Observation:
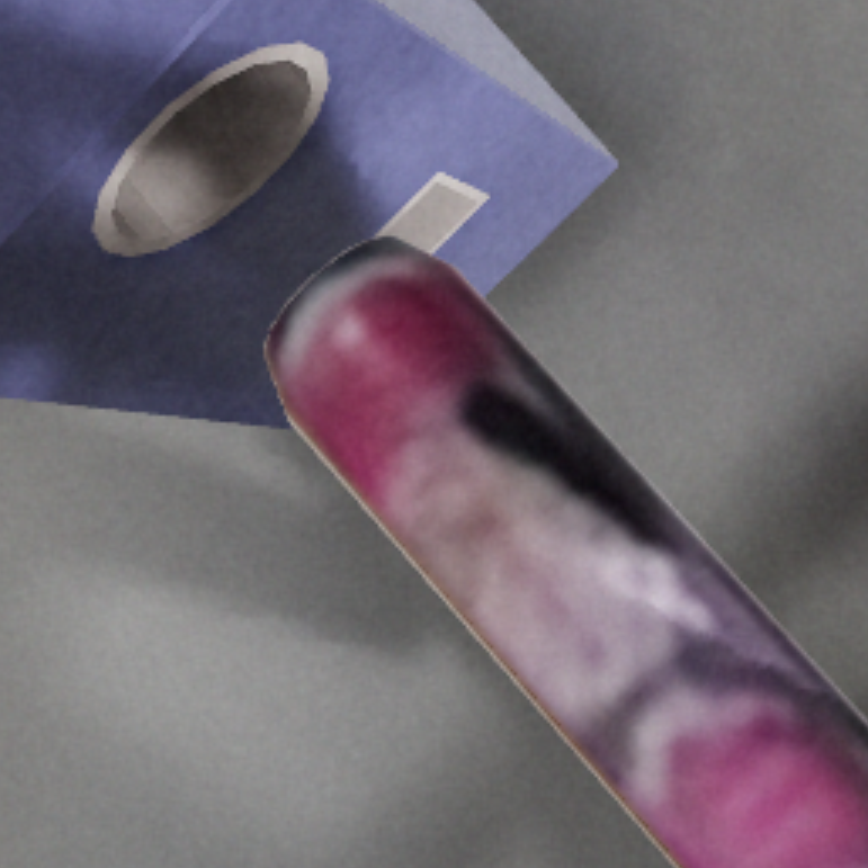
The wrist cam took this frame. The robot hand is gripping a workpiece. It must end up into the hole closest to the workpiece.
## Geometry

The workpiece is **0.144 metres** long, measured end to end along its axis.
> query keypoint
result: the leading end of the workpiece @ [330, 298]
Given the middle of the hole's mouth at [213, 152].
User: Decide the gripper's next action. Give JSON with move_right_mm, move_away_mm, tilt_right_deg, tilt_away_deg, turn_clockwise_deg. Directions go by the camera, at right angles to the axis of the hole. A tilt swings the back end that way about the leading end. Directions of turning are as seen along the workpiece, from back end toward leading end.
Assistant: {"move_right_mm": 0.1, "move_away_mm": -0.2, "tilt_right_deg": -2, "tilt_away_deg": 0, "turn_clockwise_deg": 0}
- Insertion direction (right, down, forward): [-0.63, -0.75, 0.22]
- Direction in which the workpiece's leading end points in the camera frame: [-0.65, -0.73, 0.21]
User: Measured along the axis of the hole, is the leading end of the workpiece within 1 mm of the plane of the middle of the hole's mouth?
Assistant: No
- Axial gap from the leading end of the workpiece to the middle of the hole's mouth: 14.8 mm
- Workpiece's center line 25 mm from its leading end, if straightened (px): [544, 555]
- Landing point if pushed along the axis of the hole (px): [212, 155]
